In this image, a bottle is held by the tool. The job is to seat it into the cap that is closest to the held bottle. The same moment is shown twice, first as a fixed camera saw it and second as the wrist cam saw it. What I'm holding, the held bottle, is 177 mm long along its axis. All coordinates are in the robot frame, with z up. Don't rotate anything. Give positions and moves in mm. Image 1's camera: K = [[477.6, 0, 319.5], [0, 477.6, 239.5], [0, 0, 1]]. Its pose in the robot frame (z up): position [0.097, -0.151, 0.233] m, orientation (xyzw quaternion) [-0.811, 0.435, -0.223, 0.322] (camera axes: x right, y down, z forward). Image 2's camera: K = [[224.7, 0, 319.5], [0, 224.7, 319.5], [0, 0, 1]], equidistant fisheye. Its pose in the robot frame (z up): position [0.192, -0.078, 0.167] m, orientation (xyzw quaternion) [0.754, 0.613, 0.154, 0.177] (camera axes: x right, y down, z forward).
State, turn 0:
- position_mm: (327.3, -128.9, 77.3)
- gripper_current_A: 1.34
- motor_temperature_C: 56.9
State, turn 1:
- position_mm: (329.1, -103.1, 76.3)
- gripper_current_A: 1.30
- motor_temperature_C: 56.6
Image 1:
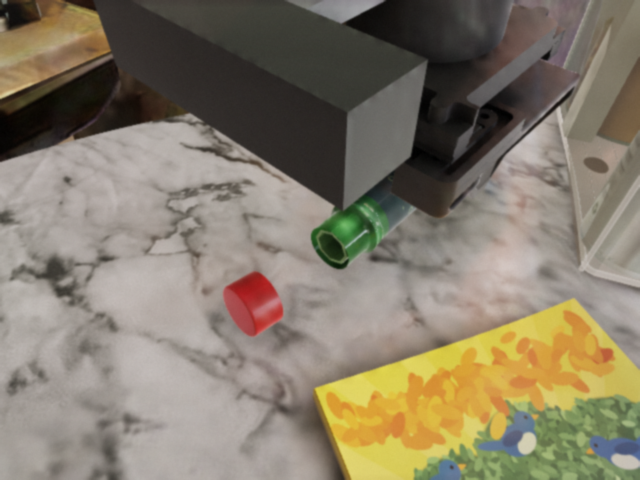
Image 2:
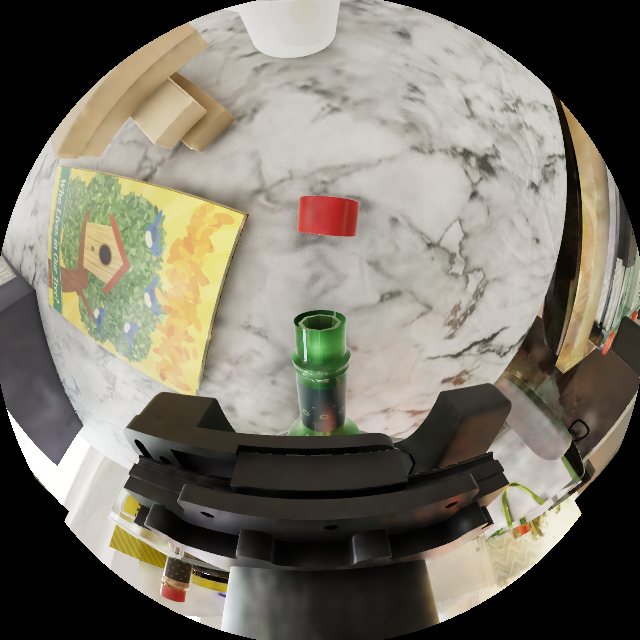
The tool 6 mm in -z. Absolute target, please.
(329.1, -103.1, 70.3)
